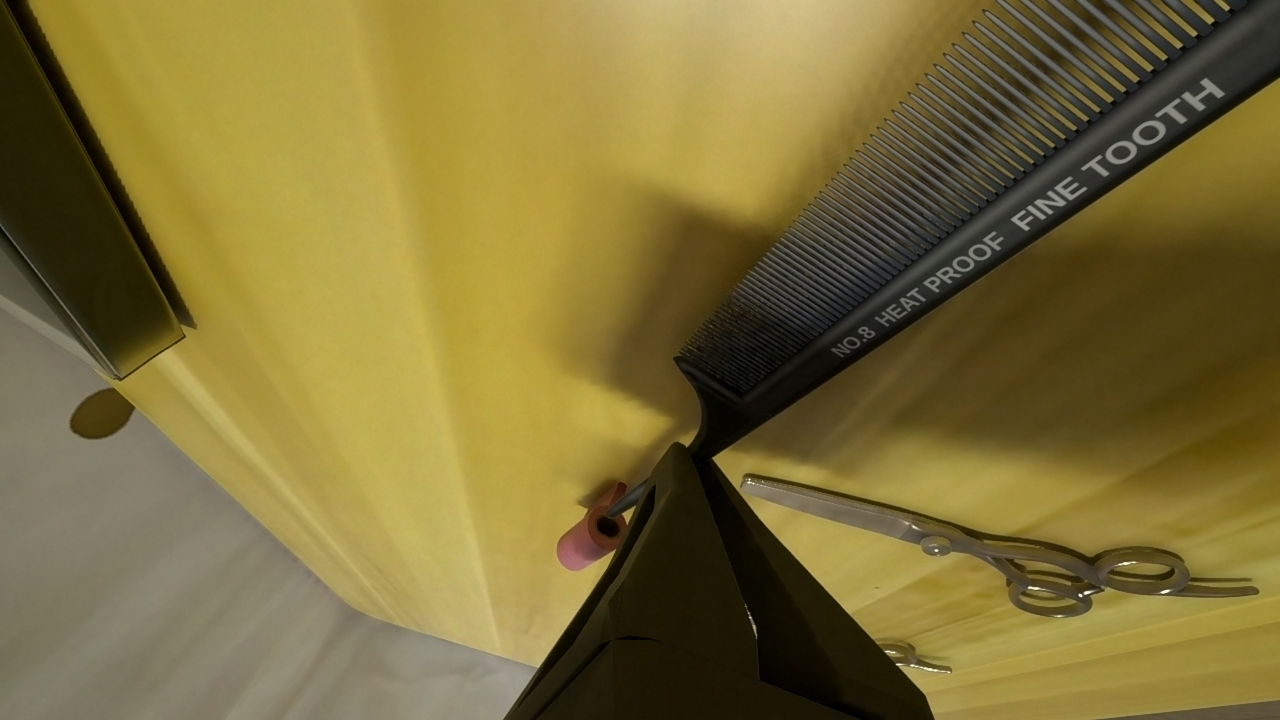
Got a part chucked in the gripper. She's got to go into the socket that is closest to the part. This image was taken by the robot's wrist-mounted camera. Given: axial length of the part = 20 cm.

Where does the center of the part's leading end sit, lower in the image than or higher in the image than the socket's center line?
higher

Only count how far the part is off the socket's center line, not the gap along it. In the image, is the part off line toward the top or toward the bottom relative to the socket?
Toward the top

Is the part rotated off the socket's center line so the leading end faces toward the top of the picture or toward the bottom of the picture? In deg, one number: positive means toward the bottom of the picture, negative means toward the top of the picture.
-4

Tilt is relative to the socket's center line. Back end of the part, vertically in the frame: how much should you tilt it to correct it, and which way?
4°, up

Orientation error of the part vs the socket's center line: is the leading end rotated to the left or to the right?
right

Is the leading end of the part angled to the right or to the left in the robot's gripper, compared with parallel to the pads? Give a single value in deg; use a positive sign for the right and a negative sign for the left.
-2

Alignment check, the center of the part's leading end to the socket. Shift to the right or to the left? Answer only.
right

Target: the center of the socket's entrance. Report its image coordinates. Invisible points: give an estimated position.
(608, 527)

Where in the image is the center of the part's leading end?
(609, 515)

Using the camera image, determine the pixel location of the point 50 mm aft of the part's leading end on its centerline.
(667, 476)

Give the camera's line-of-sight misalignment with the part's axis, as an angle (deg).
26°

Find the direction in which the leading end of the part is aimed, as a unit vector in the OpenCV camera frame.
[-0.42, 0.50, 0.76]

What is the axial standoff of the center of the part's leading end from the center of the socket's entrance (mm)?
5.8 mm

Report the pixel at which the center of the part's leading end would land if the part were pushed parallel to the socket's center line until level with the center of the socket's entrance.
(603, 519)
